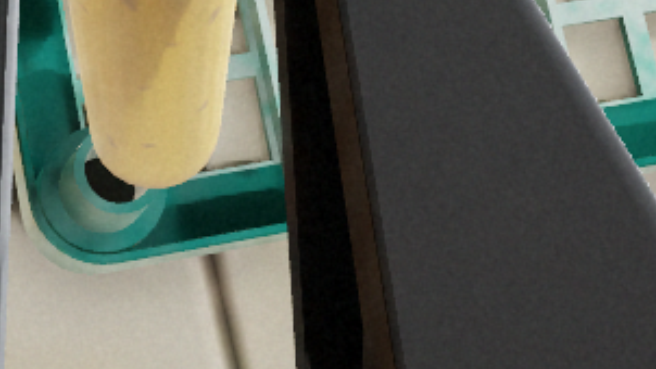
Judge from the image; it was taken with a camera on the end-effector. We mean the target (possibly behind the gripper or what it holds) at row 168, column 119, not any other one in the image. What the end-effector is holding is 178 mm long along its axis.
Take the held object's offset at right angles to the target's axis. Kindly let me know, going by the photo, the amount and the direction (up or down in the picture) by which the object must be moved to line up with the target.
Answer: Down, 0.7 mm
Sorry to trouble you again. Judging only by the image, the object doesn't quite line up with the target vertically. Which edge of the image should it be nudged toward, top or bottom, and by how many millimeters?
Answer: Bottom, 0.7 mm
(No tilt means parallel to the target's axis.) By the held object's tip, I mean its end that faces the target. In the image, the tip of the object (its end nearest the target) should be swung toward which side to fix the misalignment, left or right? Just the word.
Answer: left
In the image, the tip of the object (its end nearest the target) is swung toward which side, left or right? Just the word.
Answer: right
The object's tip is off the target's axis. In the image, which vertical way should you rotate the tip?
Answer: Up
